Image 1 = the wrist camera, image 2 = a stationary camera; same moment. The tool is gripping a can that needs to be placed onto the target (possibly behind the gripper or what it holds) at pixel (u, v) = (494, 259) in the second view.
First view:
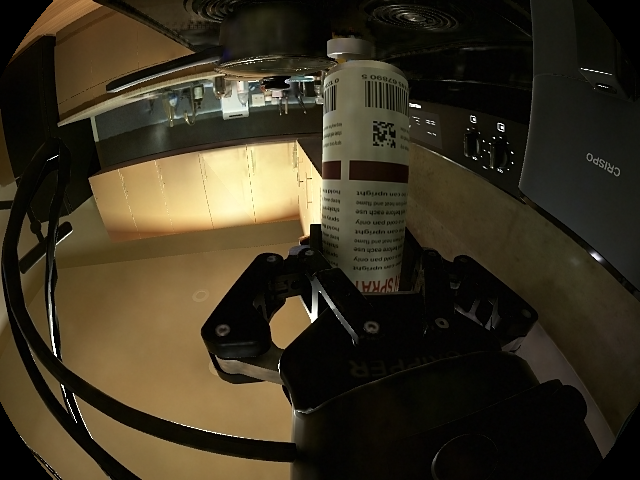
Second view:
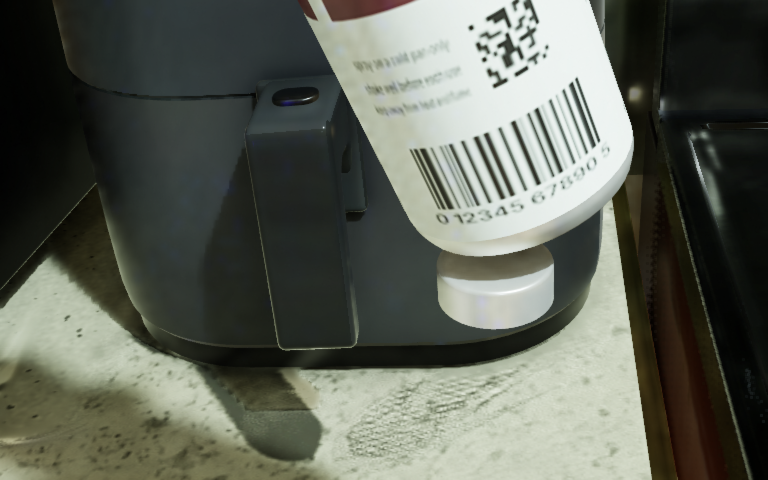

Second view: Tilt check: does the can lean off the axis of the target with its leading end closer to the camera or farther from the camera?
farther

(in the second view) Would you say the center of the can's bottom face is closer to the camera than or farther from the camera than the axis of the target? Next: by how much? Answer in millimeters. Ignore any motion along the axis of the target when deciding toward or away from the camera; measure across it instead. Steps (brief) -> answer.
The second view: leading end at [523, 186], target at [494, 259]
The first view: leading end at [365, 76], target at [349, 57]
Let g be the gap along the axis, d the offset away from the second view's camera, and s the offset to the right in the second view
s ≈ 6.7 mm
In the second view it looks 16.4 mm out along the axis: 0.85 g + 0.53 d - 0.01 s = 16.4
In the first view it looks 10.8 mm across the axis (right is positive): 0.96 d - 0.27 s = 10.8
Solving: g = 11.2 mm, d = 13.1 mm
Answer: farther, 13.1 mm

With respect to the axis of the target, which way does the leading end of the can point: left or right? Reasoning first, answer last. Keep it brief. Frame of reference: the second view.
Leading end at [523, 186]
30 mm back along its center line: [476, 73]
If it were straight, that would be at [522, 60]
The difference has a component of 46.9 px left
At about 4.78 px/mm, that's 46.9 / 4.78 = 9.8 mm
Its rear end leans asin(9.8 / 30) = 19° that way, so its leading end points right
Answer: right
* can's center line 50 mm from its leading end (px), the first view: [366, 150]
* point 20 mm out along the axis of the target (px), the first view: [348, 88]
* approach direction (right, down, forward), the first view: [0.00, -0.83, -0.55]
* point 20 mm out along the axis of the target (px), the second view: [492, 179]
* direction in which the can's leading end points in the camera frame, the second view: [0.41, 0.76, 0.50]
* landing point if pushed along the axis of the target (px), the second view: [524, 228]
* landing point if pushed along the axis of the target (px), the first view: [366, 60]

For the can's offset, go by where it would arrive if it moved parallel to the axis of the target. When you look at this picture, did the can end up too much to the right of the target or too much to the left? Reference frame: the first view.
right

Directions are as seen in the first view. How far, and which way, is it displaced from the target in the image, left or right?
10.5 mm right

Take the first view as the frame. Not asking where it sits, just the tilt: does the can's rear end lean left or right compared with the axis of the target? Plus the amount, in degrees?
right, 2 degrees

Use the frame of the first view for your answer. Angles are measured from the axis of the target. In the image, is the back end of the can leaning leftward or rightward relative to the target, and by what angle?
Rightward, 2°
